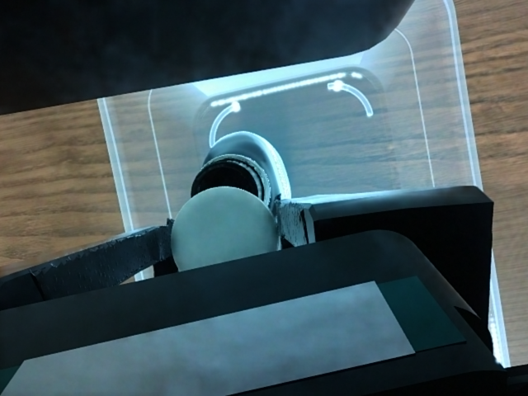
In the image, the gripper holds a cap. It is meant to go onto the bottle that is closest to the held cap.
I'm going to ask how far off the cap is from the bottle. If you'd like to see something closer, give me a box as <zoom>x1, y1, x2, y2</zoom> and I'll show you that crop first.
<zoom>150, 70, 410, 330</zoom>
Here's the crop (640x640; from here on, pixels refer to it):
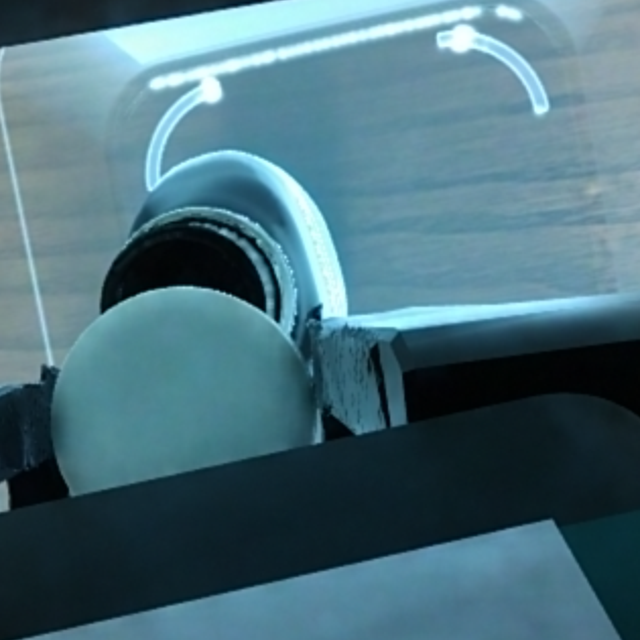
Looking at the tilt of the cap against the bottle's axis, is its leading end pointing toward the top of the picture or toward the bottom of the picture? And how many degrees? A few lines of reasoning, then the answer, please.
Leading end at (197, 412)
10 mm back along its center line: (187, 416)
If it were straight, that would be at (179, 430)
The difference has a component of 13.1 px toward the top of the picture
At about 8.74 px/mm, that's 13.1 / 8.74 = 1.5 mm
Its rear end leans asin(1.5 / 10) = 9° that way, so its leading end points toward the bottom of the picture
Answer: down, 9 degrees
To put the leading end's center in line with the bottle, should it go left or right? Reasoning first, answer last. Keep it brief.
Leading end at (197, 412), bottle at (181, 309)
Gap along the axis ≈ 18.7 mm
Pushed straight on, it lands at (223, 387)
Its miss has a component of 41.6 px right
Scale that way ≈ 6.9 px/mm
Offset = 41.6 / 6.9 = 6.0 mm
Answer: left
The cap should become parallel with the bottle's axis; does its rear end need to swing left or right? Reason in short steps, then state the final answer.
Leading end at (197, 412)
10 mm back along its center line: (187, 416)
If it were straight, that would be at (179, 430)
The difference has a component of 7.8 px right
At about 8.7 px/mm, that's 7.8 / 8.7 = 0.9 mm
Its rear end leans asin(0.9 / 10) = 5° that way, so its leading end points left
Answer: left
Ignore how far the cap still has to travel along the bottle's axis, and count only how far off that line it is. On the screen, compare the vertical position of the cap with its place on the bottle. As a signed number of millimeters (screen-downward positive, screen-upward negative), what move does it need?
-11.2 mm
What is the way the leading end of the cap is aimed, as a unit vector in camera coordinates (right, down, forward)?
[0.03, 0.06, 1.00]
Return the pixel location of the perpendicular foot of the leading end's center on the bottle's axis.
(148, 322)
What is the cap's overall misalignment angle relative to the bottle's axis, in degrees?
10 degrees
